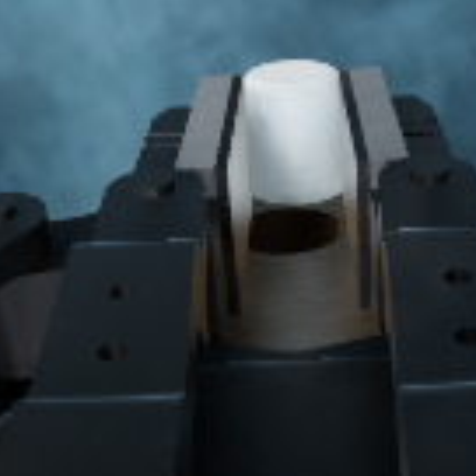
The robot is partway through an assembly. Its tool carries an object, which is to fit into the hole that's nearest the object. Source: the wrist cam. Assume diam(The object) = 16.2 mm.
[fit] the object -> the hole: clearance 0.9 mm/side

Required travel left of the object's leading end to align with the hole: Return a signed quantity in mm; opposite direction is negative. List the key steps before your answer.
Leading end at (296, 184), hole at (287, 230)
Gap along the axis ≈ 9.0 mm
Pushed straight in, it lands at (299, 235)
Its miss has a component of 11.8 px right
Scale that way ≈ 6.13 px/mm
Offset = 11.8 / 6.13 = 1.9 mm
Answer: 1.9
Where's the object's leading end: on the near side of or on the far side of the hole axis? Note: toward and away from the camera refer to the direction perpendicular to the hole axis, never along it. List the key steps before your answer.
Leading end at (296, 184), hole at (287, 230)
Gap along the axis ≈ 9.0 mm
Pushed straight in, it lands at (299, 235)
Its miss has a component of 5.7 px to the near side
Scale that way ≈ 2.59 px/mm
Offset = 5.7 / 2.59 = 2.2 mm
Answer: Near side
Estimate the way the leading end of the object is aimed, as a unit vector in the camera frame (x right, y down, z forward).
[0.04, 0.98, 0.21]
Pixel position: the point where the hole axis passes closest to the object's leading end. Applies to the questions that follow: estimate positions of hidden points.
(284, 179)
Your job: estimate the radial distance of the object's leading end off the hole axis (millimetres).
2.9
